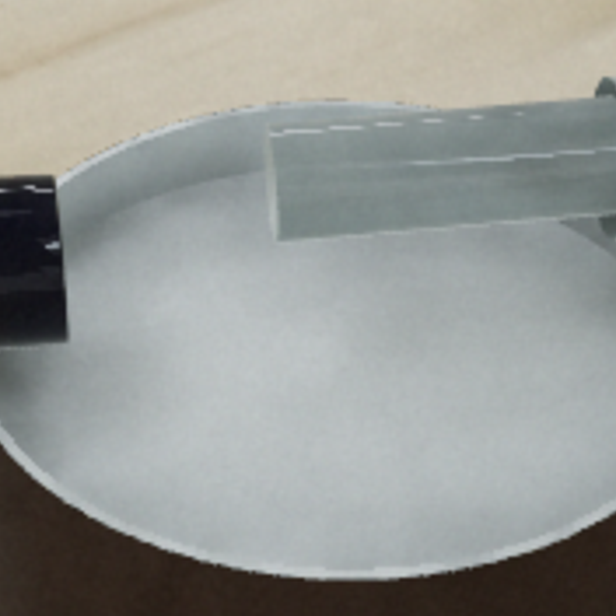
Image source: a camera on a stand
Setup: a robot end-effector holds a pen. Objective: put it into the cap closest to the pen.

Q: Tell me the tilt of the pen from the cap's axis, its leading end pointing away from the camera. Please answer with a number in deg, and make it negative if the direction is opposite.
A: 2

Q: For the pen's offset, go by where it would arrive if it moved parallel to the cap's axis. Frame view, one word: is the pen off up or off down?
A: up

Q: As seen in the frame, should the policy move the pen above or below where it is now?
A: Below
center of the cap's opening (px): (63, 259)
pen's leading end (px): (270, 184)
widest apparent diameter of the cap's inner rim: 138 px
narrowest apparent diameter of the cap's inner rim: 2 px
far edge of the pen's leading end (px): (266, 185)
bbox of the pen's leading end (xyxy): [263, 124, 278, 243]
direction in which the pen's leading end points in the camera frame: [-0.99, 0.10, -0.08]
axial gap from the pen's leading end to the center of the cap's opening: 16.3 mm
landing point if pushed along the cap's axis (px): (57, 197)
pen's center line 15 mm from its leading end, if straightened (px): (462, 172)
